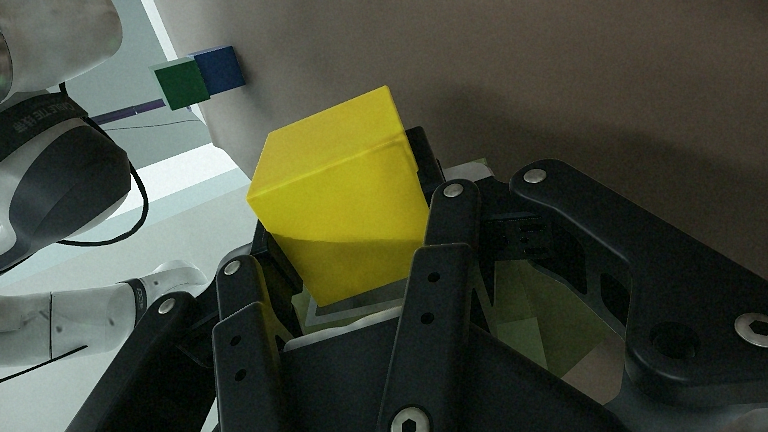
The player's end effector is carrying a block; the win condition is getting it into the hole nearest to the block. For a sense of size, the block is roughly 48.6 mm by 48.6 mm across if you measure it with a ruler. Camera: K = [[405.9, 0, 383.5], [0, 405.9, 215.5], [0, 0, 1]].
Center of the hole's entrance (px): (382, 252)
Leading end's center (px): (378, 242)
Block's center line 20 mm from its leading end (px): (358, 202)
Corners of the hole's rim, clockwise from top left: (332, 226), (439, 197), (450, 287), (314, 317)
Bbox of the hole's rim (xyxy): [314, 197, 450, 317]
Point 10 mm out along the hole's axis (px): (372, 234)
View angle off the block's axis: 54°
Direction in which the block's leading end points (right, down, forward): [0.35, 0.76, 0.55]
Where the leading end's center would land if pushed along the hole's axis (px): (383, 252)
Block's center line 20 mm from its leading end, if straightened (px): (358, 204)
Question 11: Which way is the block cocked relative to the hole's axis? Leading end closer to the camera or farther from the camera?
Closer
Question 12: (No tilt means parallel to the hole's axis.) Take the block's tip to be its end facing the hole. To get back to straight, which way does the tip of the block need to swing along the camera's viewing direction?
Away from the camera
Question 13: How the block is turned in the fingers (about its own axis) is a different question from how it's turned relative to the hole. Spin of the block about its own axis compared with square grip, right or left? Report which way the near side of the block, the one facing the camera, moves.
Right
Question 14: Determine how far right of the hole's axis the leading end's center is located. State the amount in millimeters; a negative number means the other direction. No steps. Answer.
0.4
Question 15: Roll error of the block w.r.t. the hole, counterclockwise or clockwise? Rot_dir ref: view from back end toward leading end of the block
Counterclockwise
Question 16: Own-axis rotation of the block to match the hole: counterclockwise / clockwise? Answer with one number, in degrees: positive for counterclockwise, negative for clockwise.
-9
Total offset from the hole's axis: 0.7 mm
